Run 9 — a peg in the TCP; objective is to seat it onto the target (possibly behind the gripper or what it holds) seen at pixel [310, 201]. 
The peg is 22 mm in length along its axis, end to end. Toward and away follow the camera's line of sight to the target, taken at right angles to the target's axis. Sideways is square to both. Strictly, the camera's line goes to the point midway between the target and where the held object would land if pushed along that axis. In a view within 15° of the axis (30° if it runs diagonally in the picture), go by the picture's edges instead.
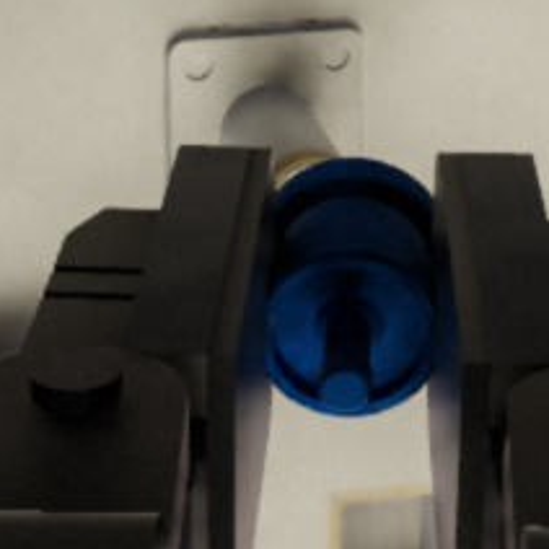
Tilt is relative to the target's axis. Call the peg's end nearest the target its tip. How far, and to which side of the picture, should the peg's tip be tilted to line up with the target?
15° to the left
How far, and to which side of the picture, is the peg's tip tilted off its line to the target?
15° to the right
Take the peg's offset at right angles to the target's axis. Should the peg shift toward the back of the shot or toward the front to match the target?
Toward the back
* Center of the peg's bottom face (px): (354,235)
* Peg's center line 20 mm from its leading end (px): (348,375)
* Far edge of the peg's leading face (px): (393,309)
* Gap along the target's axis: 12 mm
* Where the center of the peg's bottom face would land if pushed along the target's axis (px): (319,173)
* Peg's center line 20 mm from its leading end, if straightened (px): (426,361)
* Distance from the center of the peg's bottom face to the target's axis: 2 mm
